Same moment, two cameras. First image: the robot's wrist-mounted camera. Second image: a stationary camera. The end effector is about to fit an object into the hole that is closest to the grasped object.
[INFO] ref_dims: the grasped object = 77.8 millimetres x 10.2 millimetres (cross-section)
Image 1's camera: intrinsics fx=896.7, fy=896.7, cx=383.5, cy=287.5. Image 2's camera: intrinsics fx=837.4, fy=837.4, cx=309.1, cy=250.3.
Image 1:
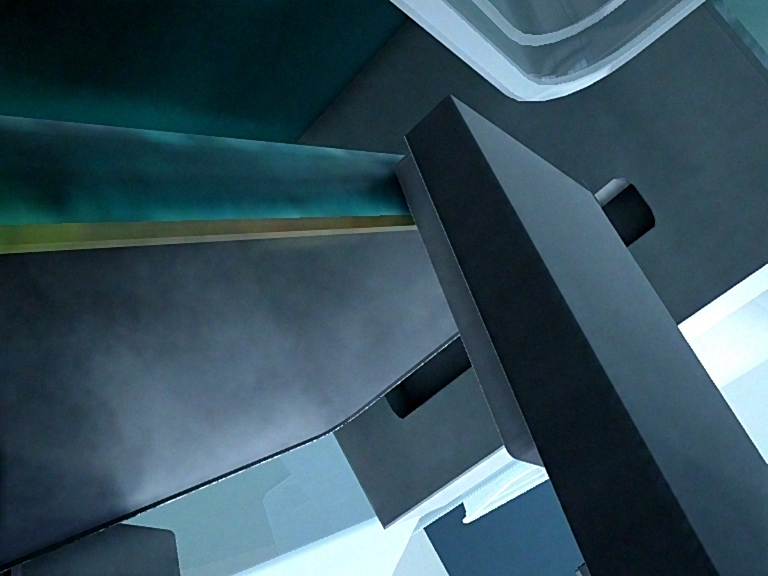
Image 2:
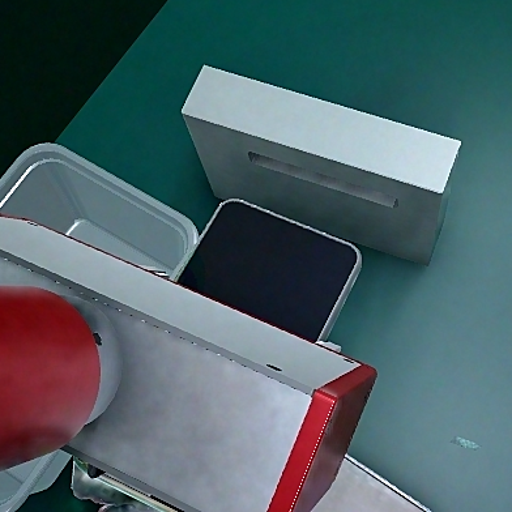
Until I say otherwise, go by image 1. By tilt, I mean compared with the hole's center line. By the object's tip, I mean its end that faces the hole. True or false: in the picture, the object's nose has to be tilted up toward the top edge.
False

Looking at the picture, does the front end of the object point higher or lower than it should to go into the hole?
higher

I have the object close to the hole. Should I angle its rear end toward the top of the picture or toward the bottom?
Top

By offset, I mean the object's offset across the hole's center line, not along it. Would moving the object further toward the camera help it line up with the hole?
No

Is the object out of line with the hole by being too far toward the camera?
Yes

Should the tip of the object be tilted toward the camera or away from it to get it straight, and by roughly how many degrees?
Toward the camera, 7°
